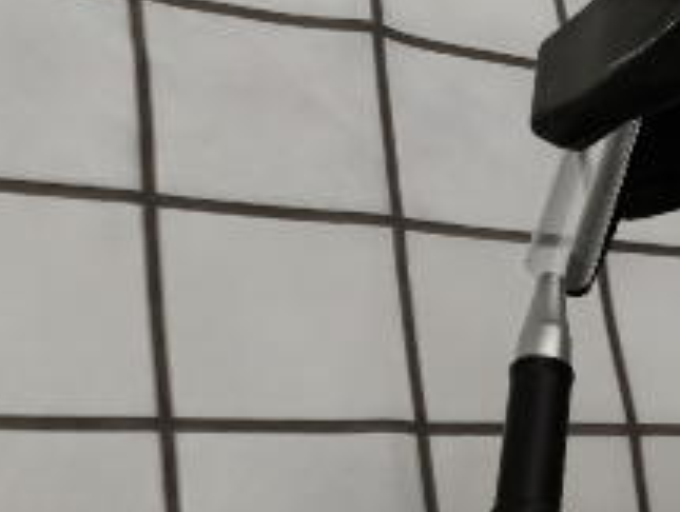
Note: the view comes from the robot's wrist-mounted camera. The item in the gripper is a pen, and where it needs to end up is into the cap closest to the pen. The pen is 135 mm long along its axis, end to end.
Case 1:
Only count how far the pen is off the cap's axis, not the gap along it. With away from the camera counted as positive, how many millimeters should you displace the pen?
3.4 mm
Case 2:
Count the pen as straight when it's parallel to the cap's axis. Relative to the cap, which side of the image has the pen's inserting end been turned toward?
Left
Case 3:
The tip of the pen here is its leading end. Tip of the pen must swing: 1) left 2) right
2
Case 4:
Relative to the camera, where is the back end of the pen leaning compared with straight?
Toward the camera
